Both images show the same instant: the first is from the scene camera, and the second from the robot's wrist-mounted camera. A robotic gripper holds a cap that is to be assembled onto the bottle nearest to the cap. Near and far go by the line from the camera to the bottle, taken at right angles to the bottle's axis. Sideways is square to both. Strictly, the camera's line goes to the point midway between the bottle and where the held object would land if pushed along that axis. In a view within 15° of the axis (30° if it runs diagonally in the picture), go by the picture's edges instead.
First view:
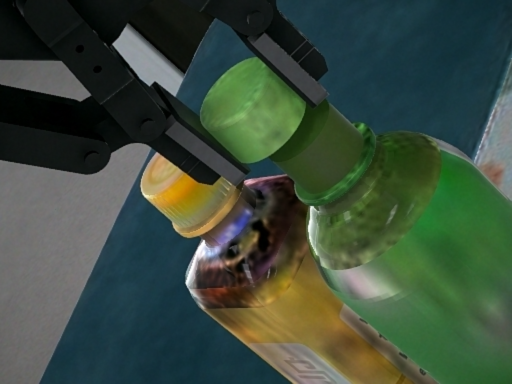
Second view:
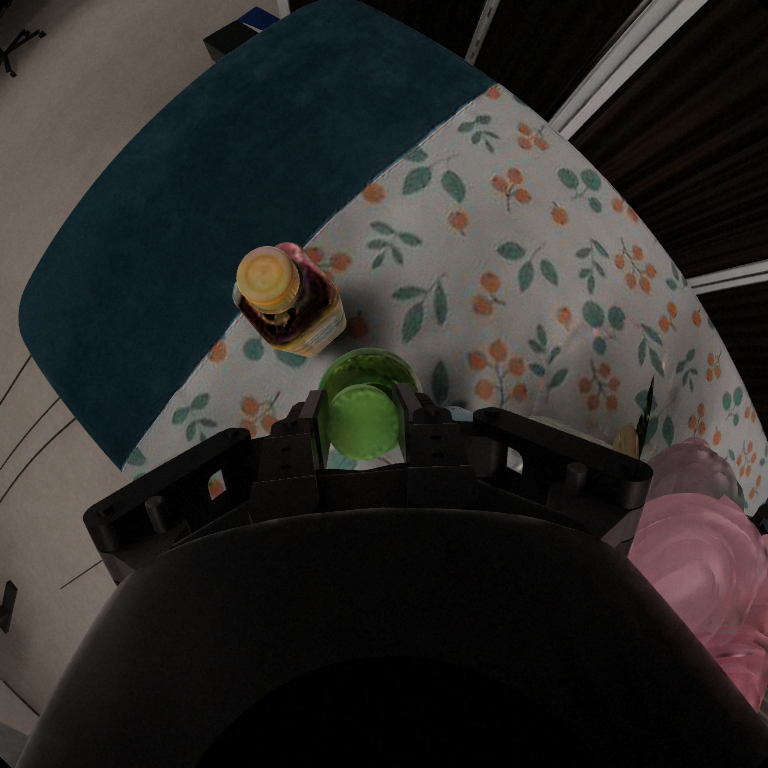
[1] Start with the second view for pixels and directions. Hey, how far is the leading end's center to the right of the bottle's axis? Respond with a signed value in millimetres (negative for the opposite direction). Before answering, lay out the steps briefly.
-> Leading end at (361, 418), bottle at (373, 412)
Gap along the axis ≈ 8.2 mm
Pushed straight on, it lands at (361, 415)
Its miss has a component of 11.8 px to the left
Scale that way ≈ 2.22 px/mm
Offset = 11.8 / 2.22 = 5.3 mm
=> -5.3
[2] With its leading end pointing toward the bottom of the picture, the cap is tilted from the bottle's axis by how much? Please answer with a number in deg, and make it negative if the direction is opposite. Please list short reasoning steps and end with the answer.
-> Leading end at (361, 418)
10 mm back along its center line: (362, 421)
If it were straight, that would be at (361, 421)
The difference has a component of 0.4 px toward the bottom of the picture
At about 2.46 px/mm, that's 0.4 / 2.46 = 0.2 mm
Its tail end leans asin(0.2 / 10) = 1° that way, so its leading end points toward the top of the picture
=> -1
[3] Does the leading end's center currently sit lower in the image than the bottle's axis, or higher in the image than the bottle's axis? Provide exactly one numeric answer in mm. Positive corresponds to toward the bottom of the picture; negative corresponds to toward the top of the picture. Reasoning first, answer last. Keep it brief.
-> Leading end at (361, 418), bottle at (373, 412)
Gap along the axis ≈ 8.2 mm
Pushed straight on, it lands at (361, 415)
Its miss has a component of 3.3 px toward the bottom of the picture
Scale that way ≈ 2.2 px/mm
Offset = 3.3 / 2.2 = 1.5 mm
=> 1.5
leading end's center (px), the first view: (269, 126)
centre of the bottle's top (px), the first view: (297, 129)
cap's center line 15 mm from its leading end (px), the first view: (239, 97)
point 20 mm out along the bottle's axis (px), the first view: (256, 90)
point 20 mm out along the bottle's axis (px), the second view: (374, 418)
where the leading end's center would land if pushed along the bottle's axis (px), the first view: (286, 142)
